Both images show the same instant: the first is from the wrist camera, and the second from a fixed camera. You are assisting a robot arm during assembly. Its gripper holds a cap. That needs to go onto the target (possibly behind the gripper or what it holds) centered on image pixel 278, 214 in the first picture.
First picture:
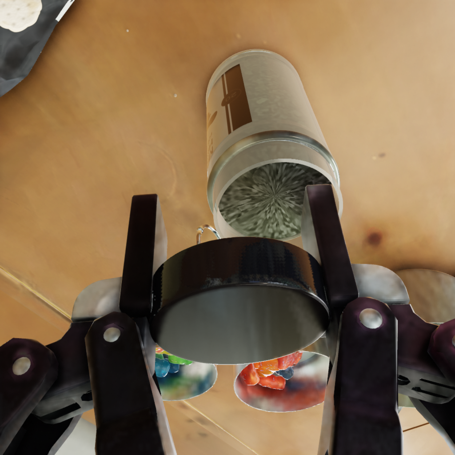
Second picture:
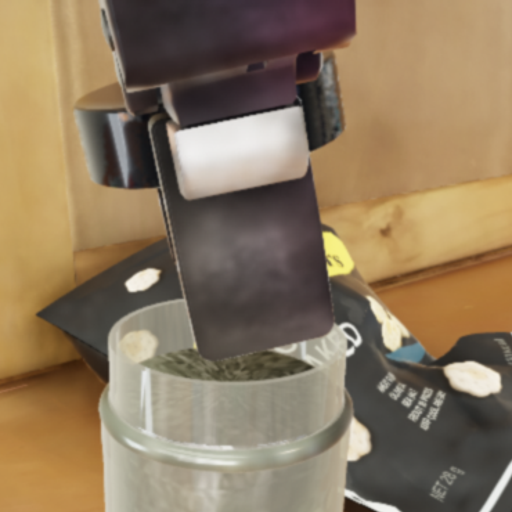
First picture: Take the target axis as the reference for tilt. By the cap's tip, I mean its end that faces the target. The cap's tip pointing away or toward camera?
toward
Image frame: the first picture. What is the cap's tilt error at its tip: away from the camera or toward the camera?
The tip is off by 12.6° toward the camera.
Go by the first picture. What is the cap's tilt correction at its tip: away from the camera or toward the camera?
The tip needs 12.6° away from the camera.
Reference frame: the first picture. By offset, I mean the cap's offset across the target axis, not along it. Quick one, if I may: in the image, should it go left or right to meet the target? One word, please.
right
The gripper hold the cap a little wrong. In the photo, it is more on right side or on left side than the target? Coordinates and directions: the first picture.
Left side
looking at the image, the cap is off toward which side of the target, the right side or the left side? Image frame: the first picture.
the left side
